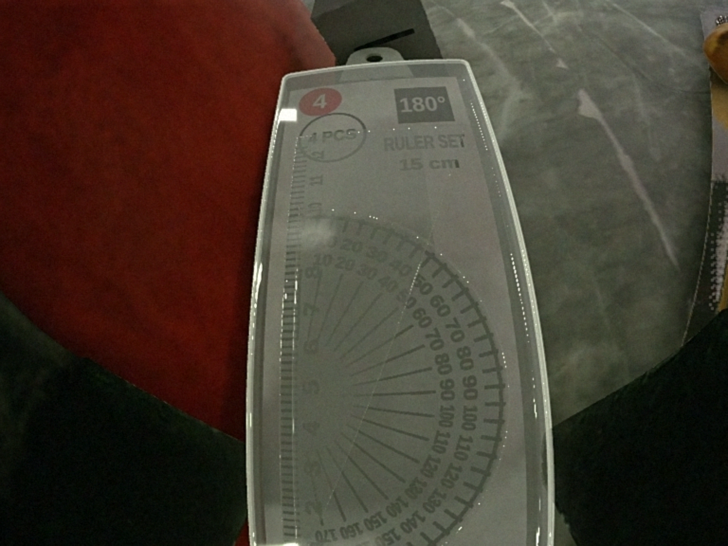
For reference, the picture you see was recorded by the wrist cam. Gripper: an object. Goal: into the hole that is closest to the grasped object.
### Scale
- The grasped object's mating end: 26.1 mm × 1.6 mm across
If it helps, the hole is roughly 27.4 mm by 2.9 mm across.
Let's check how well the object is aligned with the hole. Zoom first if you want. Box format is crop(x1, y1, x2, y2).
crop(230, 0, 490, 260)
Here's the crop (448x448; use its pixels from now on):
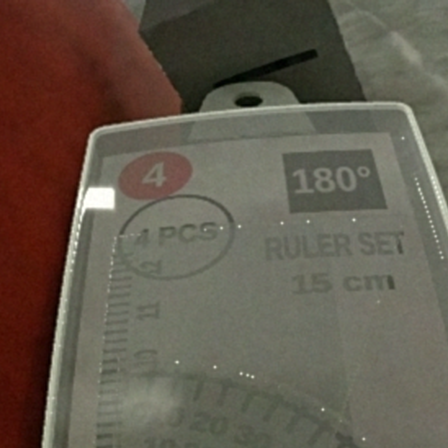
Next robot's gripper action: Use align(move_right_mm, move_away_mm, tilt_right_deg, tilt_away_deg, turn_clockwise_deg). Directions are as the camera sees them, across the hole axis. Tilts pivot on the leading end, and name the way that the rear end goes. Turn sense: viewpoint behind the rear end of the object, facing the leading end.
align(4.3, -2.0, 0, -2, -18)
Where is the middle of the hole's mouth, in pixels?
(264, 69)
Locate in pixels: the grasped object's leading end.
(247, 84)
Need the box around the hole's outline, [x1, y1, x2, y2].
[210, 47, 319, 92]
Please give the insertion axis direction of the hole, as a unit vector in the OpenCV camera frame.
[-0.01, -0.91, 0.41]
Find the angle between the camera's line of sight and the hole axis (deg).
29
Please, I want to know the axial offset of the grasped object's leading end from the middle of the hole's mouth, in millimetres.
3.5
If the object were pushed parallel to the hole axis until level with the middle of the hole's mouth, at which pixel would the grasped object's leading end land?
(247, 77)
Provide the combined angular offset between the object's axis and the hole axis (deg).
2
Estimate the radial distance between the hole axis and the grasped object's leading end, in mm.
4.7
